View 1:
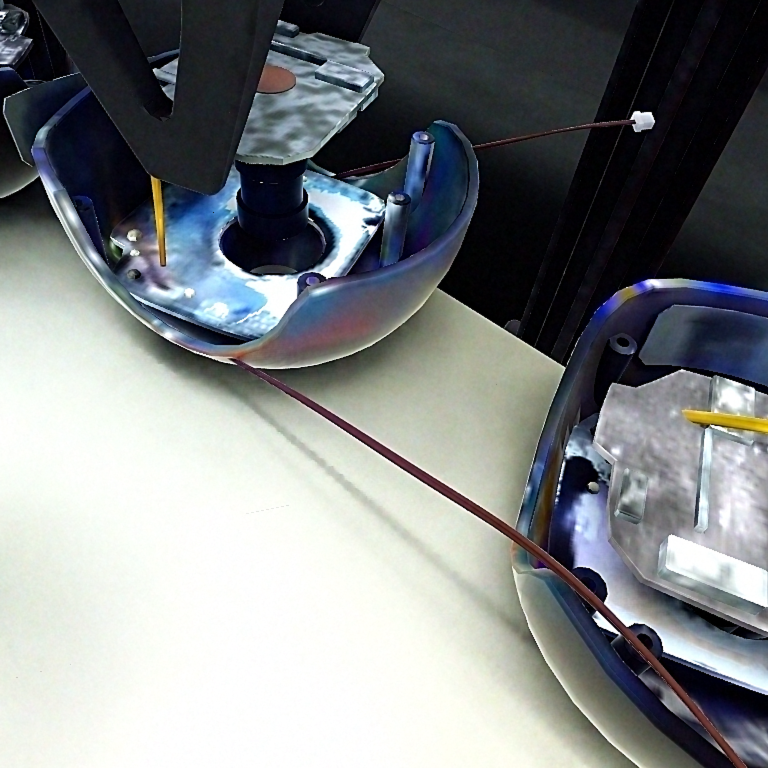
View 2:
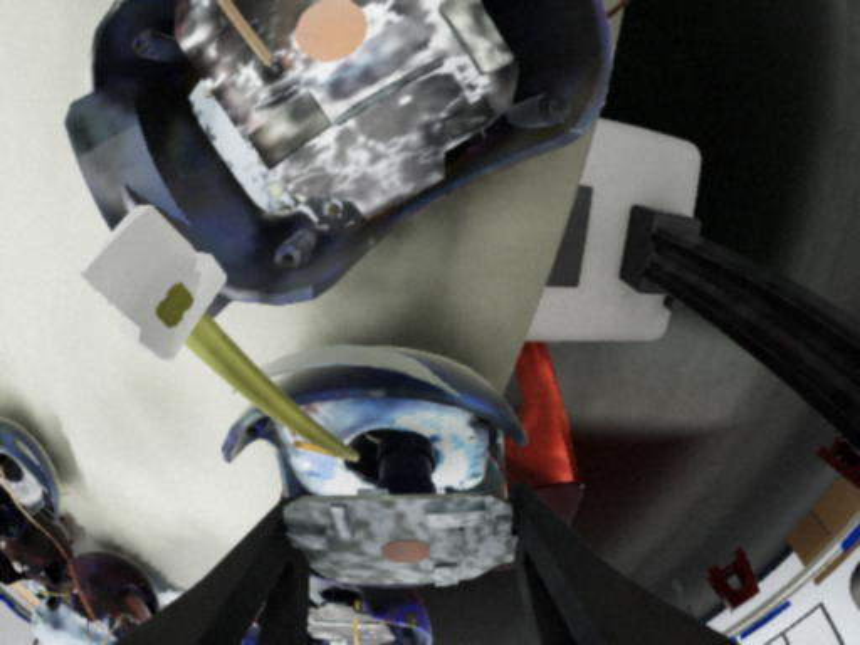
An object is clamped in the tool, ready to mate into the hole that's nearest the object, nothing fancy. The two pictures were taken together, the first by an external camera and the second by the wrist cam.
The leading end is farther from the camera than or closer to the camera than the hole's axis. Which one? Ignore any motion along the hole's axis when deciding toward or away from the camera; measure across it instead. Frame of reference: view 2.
closer
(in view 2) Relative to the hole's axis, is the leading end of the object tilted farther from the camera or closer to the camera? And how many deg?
0°
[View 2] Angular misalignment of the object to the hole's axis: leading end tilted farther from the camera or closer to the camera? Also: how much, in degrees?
0°
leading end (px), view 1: [273, 220]
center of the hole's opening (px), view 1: [272, 239]
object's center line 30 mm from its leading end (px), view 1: [268, 95]
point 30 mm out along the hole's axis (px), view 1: [270, 114]
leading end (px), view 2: [405, 450]
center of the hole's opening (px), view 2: [385, 458]
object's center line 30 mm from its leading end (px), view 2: [405, 539]
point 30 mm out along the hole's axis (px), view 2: [383, 547]
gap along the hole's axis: 0.000 m
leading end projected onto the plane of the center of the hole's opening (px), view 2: [405, 449]
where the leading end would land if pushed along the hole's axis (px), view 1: [273, 221]
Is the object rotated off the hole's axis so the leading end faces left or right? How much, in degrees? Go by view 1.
right, 1°
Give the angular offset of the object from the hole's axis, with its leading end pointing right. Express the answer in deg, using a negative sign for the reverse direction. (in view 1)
1
